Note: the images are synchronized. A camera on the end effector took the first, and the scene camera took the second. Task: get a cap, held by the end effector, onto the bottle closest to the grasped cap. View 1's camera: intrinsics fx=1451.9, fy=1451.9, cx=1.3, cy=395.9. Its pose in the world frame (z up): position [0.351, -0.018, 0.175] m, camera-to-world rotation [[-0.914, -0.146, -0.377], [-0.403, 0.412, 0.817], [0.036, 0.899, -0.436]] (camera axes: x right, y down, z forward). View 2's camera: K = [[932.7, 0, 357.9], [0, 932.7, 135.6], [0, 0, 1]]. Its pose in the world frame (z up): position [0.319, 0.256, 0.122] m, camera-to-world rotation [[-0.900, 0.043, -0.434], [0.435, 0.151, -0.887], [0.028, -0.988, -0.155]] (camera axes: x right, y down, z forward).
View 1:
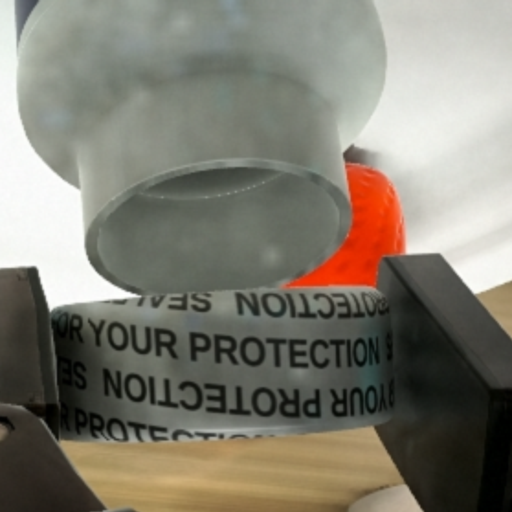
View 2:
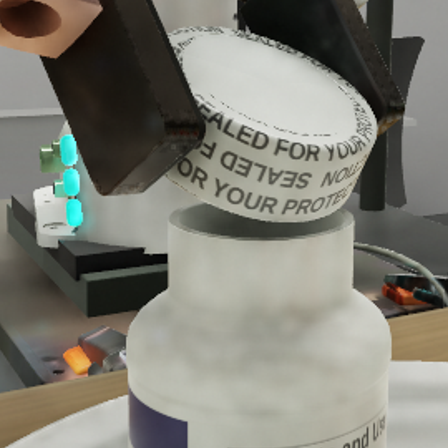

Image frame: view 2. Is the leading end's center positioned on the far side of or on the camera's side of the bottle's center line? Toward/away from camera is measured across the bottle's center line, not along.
far side

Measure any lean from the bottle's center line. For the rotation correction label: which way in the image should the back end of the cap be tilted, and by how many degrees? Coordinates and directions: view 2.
Left, 20°

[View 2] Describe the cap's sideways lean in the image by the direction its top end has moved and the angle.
Right, 20°

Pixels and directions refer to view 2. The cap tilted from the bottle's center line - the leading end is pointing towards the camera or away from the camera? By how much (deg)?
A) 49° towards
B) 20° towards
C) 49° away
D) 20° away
D
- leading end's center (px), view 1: x=211, y=297
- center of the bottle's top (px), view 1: x=217, y=237
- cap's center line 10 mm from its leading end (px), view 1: x=216, y=384
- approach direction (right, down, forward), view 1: [-0.04, -0.90, 0.44]
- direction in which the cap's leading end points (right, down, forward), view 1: [-0.06, -1.00, -0.03]
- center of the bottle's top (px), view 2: x=262, y=215
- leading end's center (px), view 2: x=240, y=157
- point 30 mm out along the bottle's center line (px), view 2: x=264, y=42
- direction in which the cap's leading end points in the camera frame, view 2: [-0.39, 0.82, 0.41]
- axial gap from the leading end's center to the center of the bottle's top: 10 mm
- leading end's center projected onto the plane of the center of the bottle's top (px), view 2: x=239, y=214
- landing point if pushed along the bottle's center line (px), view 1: x=202, y=223

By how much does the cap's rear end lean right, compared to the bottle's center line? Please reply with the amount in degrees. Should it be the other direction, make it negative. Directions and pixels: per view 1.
-3

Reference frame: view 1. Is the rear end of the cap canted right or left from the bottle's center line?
left
